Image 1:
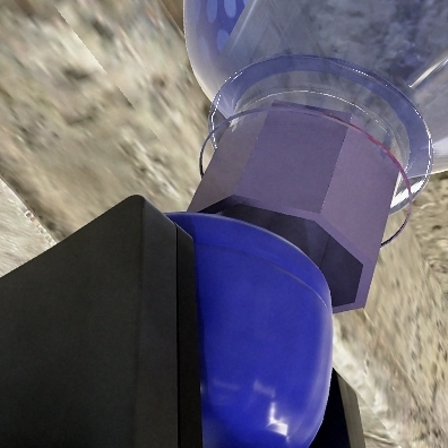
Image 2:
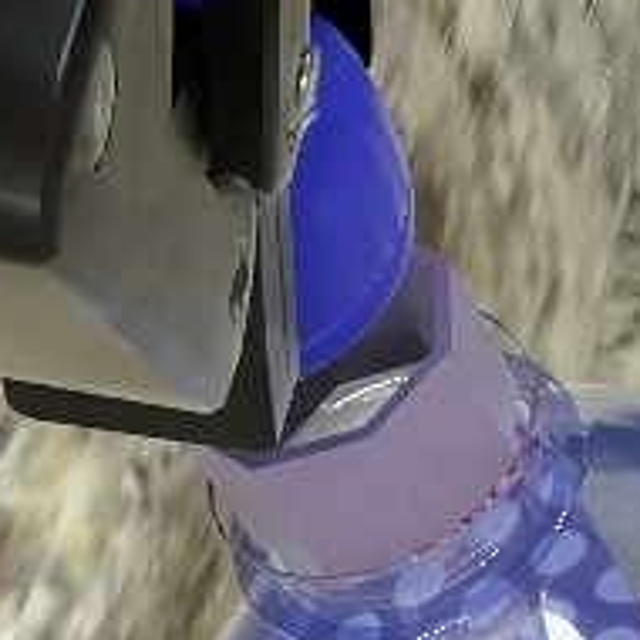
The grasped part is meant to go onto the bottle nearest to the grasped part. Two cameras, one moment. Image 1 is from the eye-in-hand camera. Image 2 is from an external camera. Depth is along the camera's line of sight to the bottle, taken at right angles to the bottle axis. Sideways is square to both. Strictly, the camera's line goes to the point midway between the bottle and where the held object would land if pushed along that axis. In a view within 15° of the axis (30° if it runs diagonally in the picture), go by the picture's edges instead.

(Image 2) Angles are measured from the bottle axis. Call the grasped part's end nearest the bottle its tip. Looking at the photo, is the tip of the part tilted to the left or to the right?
To the left.
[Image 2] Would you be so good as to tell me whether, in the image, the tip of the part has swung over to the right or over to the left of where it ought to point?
It has swung 4° over to the left.
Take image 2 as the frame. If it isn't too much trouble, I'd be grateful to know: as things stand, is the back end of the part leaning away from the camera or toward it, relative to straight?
Toward
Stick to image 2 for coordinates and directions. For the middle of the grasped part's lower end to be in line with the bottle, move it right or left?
Right
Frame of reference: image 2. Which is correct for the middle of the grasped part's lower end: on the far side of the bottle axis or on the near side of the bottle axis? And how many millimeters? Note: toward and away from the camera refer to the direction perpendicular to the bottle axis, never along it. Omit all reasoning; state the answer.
Far side, 7 mm
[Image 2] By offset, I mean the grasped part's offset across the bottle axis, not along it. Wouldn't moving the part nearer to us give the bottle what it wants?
Yes
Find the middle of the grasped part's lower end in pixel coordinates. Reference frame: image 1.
(206,283)
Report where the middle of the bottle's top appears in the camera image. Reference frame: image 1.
(274,263)
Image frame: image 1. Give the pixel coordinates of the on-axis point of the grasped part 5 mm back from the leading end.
(200,318)
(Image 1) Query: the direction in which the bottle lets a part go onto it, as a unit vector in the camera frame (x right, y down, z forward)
[0.33, -0.80, 0.51]
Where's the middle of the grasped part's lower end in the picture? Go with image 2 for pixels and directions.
(236,252)
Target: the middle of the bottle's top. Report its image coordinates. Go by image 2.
(311,342)
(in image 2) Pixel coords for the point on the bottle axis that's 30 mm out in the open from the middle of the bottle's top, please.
(154,90)
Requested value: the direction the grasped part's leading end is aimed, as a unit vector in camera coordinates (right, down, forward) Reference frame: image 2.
[0.18, 0.50, 0.84]
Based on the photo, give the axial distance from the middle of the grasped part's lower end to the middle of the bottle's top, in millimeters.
6 mm
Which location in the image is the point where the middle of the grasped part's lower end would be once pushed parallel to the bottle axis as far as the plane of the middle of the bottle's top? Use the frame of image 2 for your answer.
(267,301)
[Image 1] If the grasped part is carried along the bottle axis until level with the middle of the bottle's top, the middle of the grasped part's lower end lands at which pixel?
(222,244)
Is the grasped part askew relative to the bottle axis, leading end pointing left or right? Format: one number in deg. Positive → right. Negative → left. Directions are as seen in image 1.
-11
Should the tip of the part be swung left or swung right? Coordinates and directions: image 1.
It should be swung right.
